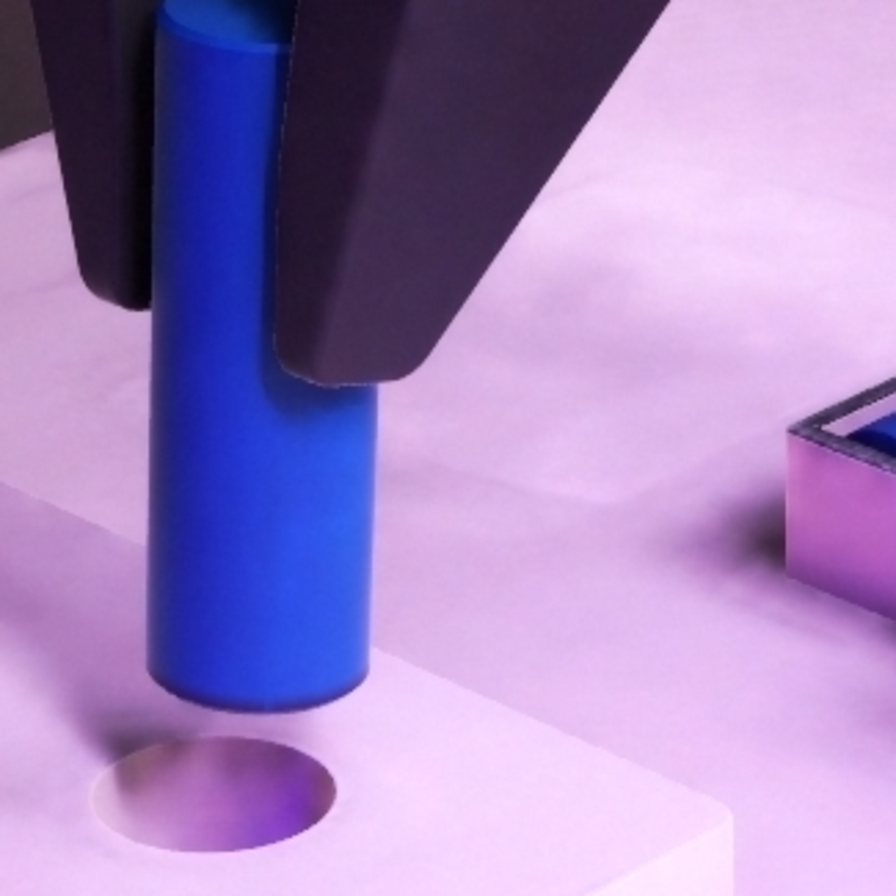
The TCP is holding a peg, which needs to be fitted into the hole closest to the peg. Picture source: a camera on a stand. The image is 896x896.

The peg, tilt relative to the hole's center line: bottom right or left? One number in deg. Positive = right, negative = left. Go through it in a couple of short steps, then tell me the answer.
Bottom at (257, 670)
30 mm back along its center line: (267, 274)
If it were straight, that would be at (244, 282)
The difference has a component of 23.0 px right
At about 14.56 px/mm, that's 23.0 / 14.56 = 1.6 mm
Its top leans asin(1.6 / 30) = 3° that way, so its bottom points left
Answer: -3
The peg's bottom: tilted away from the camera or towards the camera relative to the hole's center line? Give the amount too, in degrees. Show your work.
If it were straight, the peg would be seen about 63° from end-on
It's seen about 65° from end-on
Its top leans 65 - 63 = 2° away from the camera, so its bottom points towards the camera
Answer: towards, 2°
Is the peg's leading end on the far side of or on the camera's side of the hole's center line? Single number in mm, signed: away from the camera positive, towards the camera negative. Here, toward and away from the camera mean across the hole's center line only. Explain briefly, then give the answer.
Bottom at (257, 670), hole at (213, 792)
Gap along the axis ≈ 9.4 mm
Pushed straight in, it lands at (261, 787)
Its miss has a component of 3.2 px away from the camera
Scale that way ≈ 6.67 px/mm
Offset = 3.2 / 6.67 = 0.5 mm
Answer: 0.5
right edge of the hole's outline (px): (335, 788)
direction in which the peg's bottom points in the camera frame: [-0.03, 0.91, 0.40]
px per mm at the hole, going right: 14.1
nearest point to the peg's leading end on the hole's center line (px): (209, 675)
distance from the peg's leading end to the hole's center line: 3.4 mm
